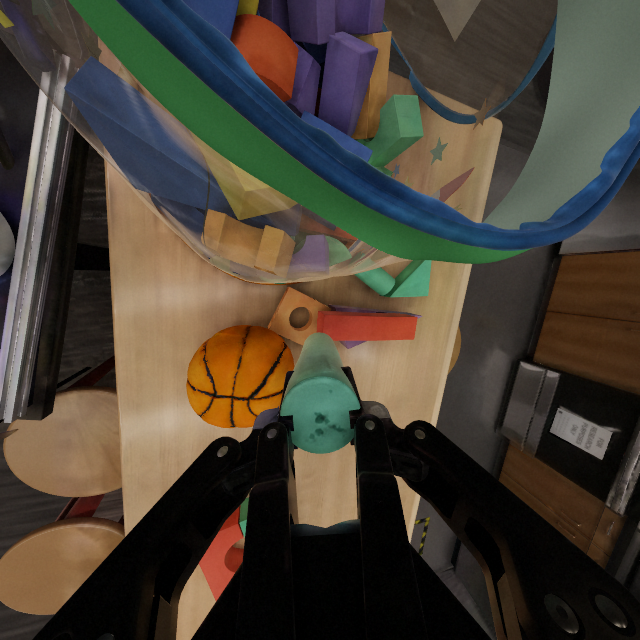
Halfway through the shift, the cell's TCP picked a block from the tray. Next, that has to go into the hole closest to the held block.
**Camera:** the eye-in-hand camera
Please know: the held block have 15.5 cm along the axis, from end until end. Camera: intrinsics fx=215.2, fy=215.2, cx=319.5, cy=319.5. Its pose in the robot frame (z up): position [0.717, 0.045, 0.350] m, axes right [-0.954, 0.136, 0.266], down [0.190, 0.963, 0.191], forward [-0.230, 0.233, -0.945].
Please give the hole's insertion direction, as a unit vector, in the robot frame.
[0.00, 0.00, -1.00]

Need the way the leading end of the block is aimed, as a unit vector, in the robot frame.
[-0.24, 0.17, -0.96]

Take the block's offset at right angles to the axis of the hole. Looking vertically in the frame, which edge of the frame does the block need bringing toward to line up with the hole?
The top edge

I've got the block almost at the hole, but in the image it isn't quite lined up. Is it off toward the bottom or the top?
bottom

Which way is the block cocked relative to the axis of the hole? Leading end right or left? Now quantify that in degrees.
Right, 15°

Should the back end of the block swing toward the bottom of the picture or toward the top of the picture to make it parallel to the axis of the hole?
Down

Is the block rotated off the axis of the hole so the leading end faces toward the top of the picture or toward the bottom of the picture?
Down

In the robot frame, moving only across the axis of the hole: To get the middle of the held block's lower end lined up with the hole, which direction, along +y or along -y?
-y

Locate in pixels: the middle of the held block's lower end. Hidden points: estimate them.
(319, 347)

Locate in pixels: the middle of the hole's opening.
(301, 319)

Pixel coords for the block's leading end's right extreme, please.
(335, 347)

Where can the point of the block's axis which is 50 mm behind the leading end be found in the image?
(319, 358)

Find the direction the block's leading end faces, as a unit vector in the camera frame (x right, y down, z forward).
[0.00, -0.07, 1.00]

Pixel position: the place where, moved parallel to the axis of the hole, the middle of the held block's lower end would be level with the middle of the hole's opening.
(303, 329)

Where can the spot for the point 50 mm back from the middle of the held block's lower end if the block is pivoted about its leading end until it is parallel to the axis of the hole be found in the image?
(332, 364)
